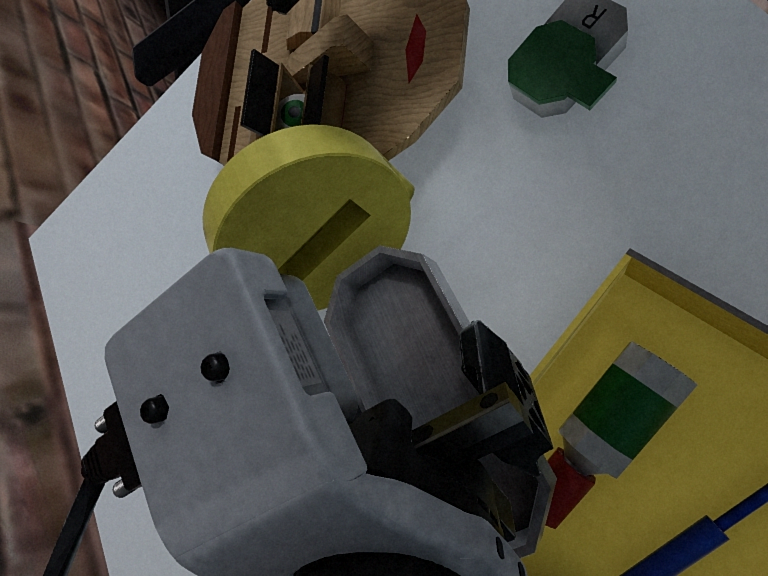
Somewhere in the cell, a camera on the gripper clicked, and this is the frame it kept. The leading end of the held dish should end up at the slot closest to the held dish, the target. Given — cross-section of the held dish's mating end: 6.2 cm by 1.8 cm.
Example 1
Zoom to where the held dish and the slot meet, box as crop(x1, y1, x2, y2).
crop(160, 60, 590, 490)
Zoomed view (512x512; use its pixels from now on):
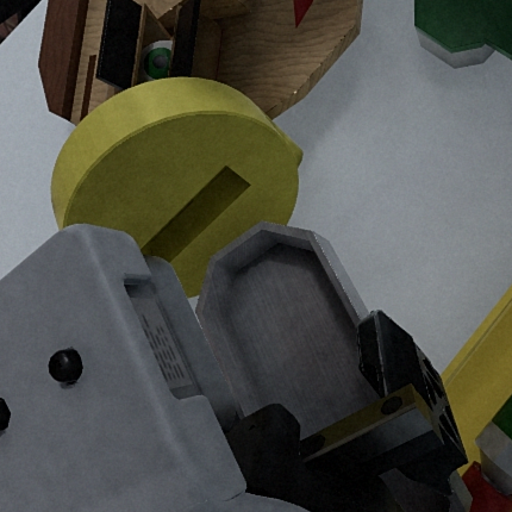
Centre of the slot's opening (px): (191, 221)
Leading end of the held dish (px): (245, 243)
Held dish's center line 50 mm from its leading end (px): (294, 345)
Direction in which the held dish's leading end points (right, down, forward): [-0.40, -0.83, 0.38]
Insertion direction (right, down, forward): [-0.42, -0.70, 0.58]
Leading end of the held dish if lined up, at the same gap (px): (215, 267)
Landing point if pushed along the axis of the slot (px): (219, 199)
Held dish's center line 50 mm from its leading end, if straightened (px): (298, 331)
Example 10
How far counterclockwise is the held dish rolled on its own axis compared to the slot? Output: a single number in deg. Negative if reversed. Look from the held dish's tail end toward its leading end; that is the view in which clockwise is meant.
0
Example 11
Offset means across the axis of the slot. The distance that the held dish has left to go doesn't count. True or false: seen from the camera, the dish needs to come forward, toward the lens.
False
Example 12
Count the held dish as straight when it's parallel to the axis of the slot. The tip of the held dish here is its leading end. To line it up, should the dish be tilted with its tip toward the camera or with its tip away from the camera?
Tilt it 13° with its tip away from the camera.
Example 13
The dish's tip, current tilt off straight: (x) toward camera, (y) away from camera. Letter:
x
